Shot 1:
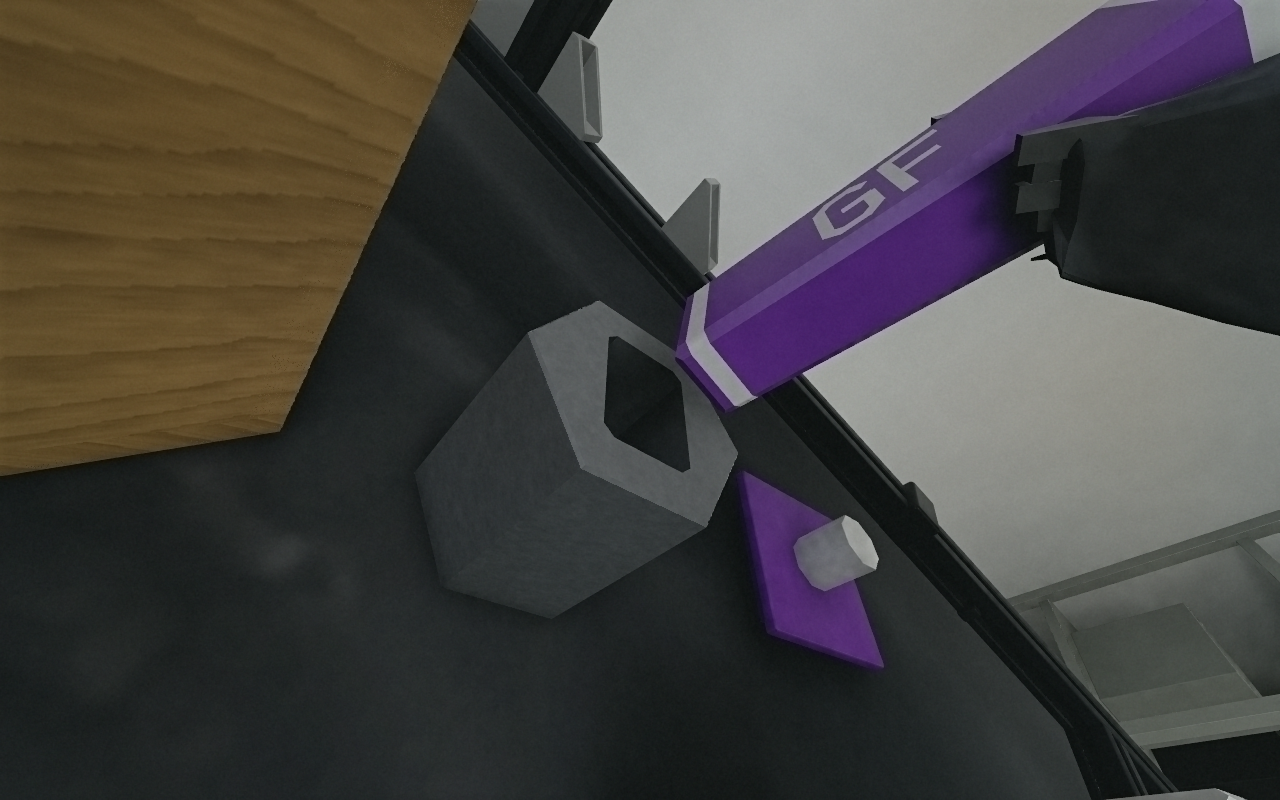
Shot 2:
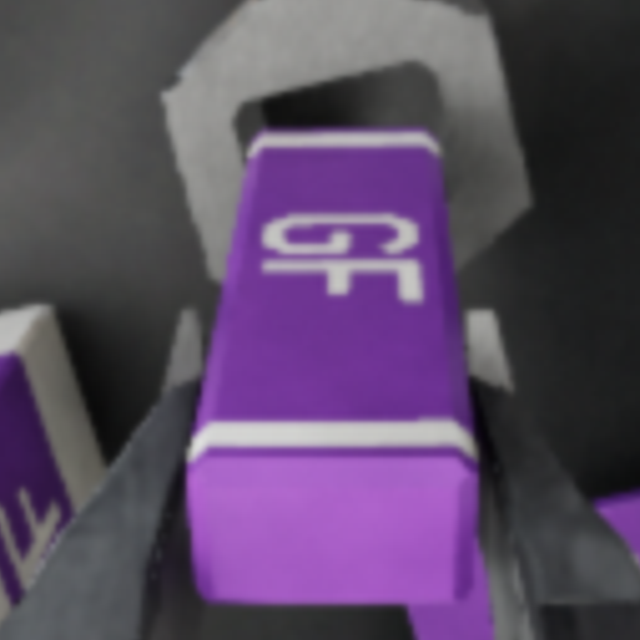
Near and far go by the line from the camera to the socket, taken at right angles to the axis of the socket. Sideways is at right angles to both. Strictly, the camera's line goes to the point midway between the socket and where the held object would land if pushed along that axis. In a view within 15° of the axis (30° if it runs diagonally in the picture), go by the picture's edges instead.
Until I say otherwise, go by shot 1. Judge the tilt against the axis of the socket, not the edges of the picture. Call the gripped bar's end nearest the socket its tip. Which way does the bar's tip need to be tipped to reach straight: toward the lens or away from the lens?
Away from the lens, by 4°.
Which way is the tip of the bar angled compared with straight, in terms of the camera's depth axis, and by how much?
Toward the camera, 4°
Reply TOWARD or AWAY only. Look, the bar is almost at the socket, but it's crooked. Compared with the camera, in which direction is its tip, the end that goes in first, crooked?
TOWARD
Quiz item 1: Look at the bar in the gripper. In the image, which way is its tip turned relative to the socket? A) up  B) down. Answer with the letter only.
A
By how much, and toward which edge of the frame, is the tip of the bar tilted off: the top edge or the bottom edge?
9° toward the top edge
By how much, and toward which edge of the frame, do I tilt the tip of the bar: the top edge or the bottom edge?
9° toward the bottom edge
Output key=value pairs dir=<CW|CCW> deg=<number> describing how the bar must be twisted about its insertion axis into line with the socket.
dir=CCW deg=13
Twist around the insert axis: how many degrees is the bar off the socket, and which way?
13°, clockwise
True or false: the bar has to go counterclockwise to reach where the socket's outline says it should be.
True.
